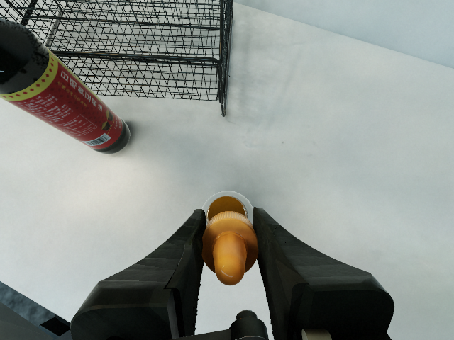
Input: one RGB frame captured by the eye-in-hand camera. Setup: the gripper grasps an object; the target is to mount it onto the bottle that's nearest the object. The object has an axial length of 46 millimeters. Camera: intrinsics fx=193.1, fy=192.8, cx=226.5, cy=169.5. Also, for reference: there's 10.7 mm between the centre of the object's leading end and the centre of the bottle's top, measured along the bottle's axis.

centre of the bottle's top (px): x=226, y=214
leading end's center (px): x=229, y=236
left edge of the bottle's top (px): x=207, y=214
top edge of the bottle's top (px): x=226, y=196
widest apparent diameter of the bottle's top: 38 px
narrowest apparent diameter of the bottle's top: 37 px
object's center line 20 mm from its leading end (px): x=229, y=248
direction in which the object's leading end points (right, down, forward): [0.01, 0.04, 1.00]
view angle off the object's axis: 17°
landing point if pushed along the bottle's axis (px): x=229, y=235
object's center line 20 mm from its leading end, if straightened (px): x=229, y=239
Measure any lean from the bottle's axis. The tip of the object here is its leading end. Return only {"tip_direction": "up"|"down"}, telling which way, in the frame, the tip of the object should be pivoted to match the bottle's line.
{"tip_direction": "down"}
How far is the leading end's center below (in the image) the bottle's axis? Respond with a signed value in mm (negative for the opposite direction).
+13.4
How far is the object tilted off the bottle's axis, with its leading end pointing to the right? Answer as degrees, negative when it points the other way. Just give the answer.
0
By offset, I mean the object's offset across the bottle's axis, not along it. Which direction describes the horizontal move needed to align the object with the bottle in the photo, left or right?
Left
